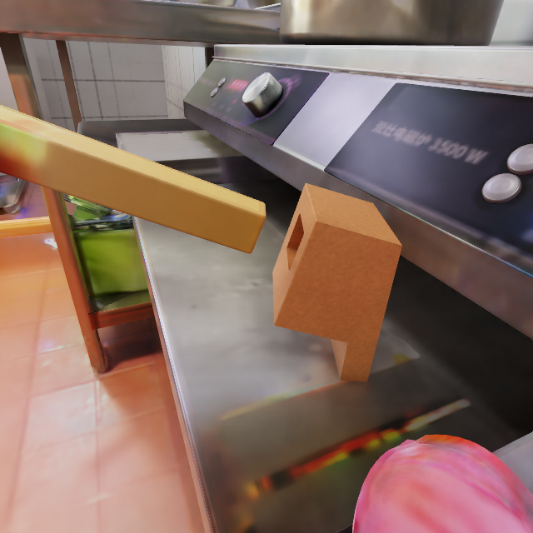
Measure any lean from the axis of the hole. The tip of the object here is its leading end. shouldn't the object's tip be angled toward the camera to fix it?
yes

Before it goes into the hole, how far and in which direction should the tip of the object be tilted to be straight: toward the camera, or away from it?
2° toward the camera

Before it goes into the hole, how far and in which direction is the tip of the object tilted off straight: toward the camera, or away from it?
2° away from the camera

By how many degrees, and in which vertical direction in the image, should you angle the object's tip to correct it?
4° up

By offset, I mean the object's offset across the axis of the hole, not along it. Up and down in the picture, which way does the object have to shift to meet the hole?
Down

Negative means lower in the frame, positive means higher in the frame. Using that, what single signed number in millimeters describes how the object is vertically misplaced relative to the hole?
+2 mm
